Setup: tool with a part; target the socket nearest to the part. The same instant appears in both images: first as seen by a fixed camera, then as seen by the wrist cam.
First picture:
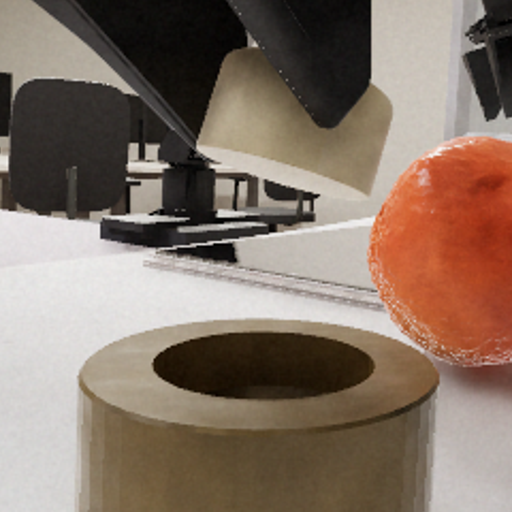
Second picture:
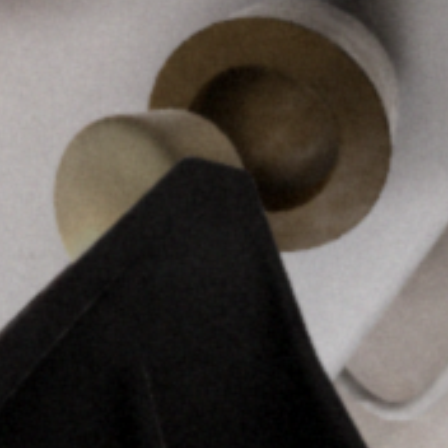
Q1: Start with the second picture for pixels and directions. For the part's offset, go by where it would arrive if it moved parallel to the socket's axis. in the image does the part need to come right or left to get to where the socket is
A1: right
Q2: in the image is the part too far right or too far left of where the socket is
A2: too far left
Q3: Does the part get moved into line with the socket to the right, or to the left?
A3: right
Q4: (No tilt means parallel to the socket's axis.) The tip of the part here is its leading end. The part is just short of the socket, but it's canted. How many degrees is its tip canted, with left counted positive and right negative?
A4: -11°
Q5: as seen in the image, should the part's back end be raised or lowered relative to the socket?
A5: it should be lowered.
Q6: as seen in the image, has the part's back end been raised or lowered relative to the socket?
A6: it's been raised.
